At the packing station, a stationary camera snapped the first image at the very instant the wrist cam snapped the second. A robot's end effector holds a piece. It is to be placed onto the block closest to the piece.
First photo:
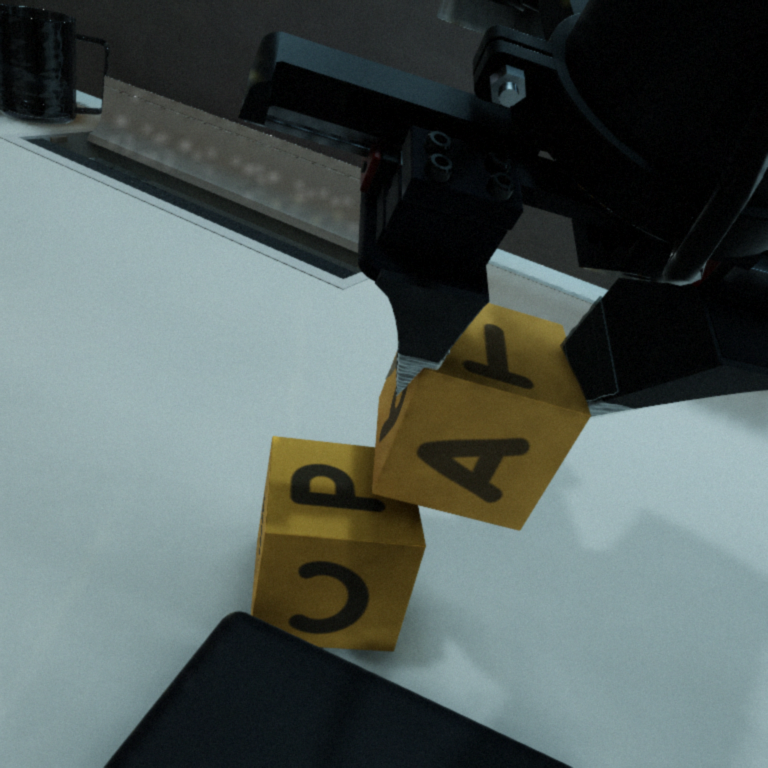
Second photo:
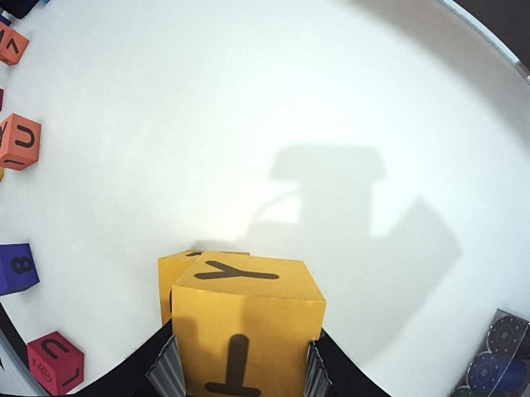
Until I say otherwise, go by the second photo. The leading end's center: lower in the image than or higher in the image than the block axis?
higher

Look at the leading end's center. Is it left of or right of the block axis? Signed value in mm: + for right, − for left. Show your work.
Leading end at (249, 300), block at (196, 302)
Gap along the axis ≈ 9.8 mm
Pushed straight on, it lands at (252, 295)
Its miss has a component of 56.8 px right
Scale that way ≈ 1.71 px/mm
Offset = 56.8 / 1.71 = 33.2 mm
So: 33.2

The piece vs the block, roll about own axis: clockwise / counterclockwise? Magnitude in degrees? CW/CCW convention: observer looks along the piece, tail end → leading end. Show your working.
Across its leading end, its midline runs from (202, 294) to (296, 304)
Matched to the block, that would run from (202, 298) to (297, 300)
So it's rolled about 6° clockwise
So: clockwise, 6°

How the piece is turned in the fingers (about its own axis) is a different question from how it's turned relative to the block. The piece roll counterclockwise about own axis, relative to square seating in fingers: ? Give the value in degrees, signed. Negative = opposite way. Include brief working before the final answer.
Across its leading end, its midline runs from (202, 294) to (296, 304)
Square in the fingers, that would run from (202, 298) to (297, 300)
So it's rolled about 6° clockwise
So: -6

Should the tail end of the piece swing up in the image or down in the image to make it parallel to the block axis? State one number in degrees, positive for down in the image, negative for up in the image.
-6

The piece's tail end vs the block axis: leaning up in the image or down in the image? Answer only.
down

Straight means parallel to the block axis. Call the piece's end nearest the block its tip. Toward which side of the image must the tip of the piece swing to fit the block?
Right

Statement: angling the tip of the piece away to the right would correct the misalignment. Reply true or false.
true
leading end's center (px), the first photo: (444, 460)
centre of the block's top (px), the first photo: (344, 486)
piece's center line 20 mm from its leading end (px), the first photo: (465, 416)
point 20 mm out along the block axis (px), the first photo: (354, 437)
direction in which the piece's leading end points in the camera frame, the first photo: [-0.30, 0.77, 0.57]
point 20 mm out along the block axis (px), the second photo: (182, 313)
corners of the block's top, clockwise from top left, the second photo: (157, 258), (237, 263), (238, 343), (162, 332)
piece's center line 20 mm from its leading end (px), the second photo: (247, 319)
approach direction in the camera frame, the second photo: [0.09, 0.08, 0.99]
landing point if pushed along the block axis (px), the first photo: (437, 482)

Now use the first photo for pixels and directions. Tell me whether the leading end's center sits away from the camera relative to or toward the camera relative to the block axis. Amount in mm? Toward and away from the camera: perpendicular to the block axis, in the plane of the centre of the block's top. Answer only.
away, 15.2 mm

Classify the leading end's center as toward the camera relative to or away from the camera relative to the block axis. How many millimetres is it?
away, 15.2 mm
